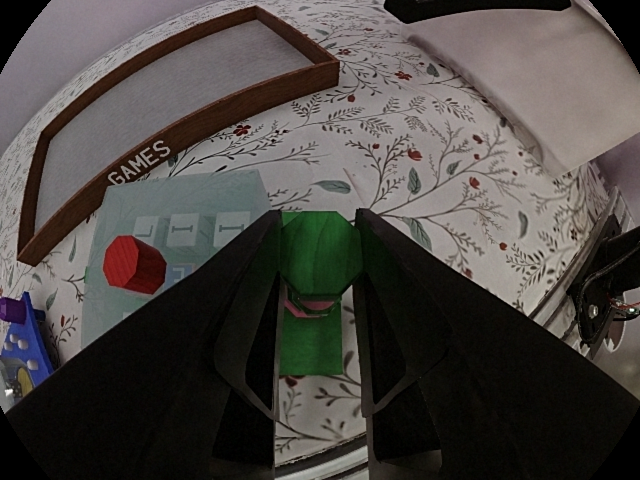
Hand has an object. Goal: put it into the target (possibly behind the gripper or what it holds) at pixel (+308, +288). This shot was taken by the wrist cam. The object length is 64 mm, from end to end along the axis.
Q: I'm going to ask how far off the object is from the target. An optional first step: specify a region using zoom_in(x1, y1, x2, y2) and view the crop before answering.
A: zoom_in(250, 230, 380, 360)
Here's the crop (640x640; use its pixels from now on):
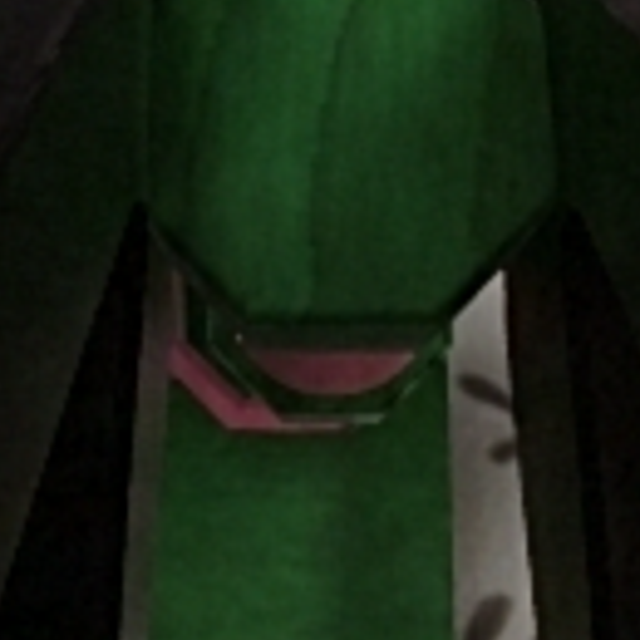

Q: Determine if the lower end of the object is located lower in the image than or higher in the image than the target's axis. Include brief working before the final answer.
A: Bottom at (330, 313), target at (289, 285)
Gap along the axis ≈ 12.8 mm
Pushed straight in, it lands at (330, 325)
Its miss has a component of 39.7 px toward the bottom of the picture
Scale that way ≈ 9.04 px/mm
Offset = 39.7 / 9.04 = 4.4 mm
Answer: Lower

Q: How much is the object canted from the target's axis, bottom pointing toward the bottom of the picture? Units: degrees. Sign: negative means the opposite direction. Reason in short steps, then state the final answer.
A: Bottom at (330, 313)
50 mm back along its center line: (337, 175)
If it were straight, that would be at (330, 225)
The difference has a component of 51.0 px toward the top of the picture
At about 16.58 px/mm, that's 51.0 / 16.58 = 3.1 mm
Its rear end leans asin(3.1 / 50) = 4° that way, so its bottom points toward the bottom of the picture
Answer: 4

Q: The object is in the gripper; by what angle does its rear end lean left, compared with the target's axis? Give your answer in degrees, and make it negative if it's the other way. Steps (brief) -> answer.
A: Bottom at (330, 313)
50 mm back along its center line: (337, 175)
If it were straight, that would be at (330, 225)
The difference has a component of 7.2 px right
At about 16.95 px/mm, that's 7.2 / 16.95 = 0.4 mm
Its rear end leans asin(0.4 / 50) = 0° that way
Answer: 0
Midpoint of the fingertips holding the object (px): (337, 8)
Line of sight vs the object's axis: 9°
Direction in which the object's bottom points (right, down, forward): [-0.02, 0.37, 0.93]
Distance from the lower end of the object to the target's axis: 6.3 mm
